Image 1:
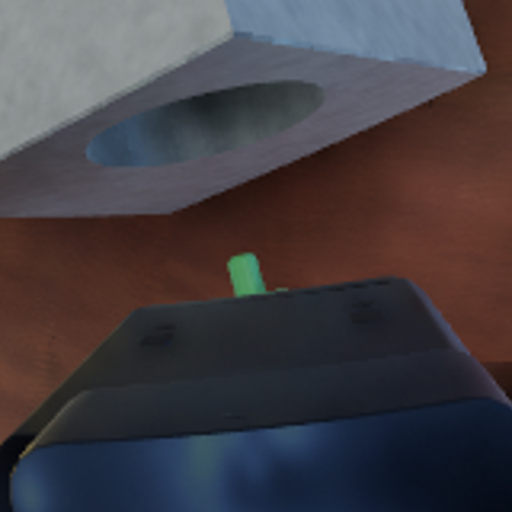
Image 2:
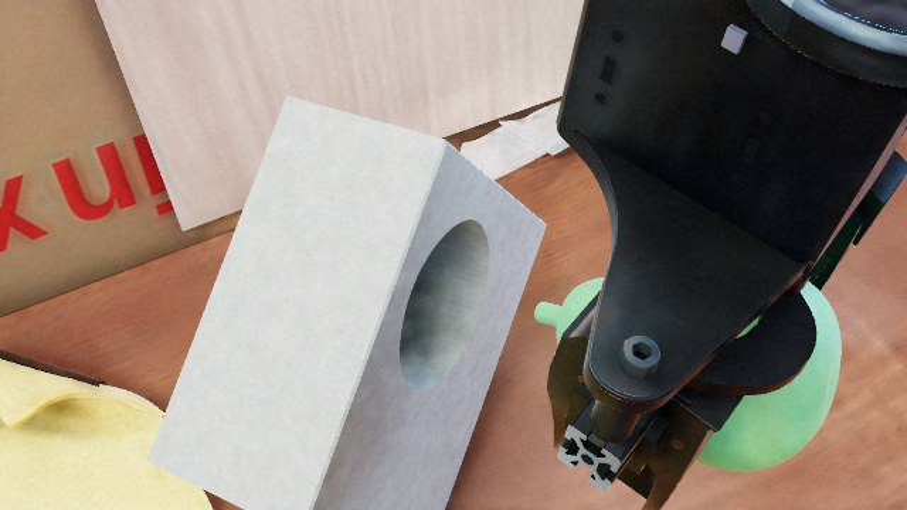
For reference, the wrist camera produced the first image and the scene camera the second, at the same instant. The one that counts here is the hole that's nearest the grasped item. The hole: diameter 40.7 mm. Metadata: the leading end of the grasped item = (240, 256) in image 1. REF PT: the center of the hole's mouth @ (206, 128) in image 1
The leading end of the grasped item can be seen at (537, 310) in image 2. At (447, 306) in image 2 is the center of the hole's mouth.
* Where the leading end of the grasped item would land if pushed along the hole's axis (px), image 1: (202, 115)
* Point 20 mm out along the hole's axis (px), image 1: (238, 245)
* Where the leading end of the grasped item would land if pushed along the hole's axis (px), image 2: (444, 279)
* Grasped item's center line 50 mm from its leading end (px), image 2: (774, 373)
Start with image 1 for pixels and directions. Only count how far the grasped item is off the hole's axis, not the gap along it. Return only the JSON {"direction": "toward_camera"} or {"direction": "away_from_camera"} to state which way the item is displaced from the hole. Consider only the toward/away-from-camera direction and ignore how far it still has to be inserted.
{"direction": "toward_camera"}
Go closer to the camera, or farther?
Farther.
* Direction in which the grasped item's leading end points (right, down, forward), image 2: [-0.85, -0.21, 0.48]
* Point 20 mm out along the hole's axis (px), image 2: (526, 334)
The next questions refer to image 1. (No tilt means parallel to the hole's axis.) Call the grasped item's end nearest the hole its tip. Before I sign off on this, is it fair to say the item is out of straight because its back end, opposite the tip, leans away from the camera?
No
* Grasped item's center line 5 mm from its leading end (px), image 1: (249, 287)
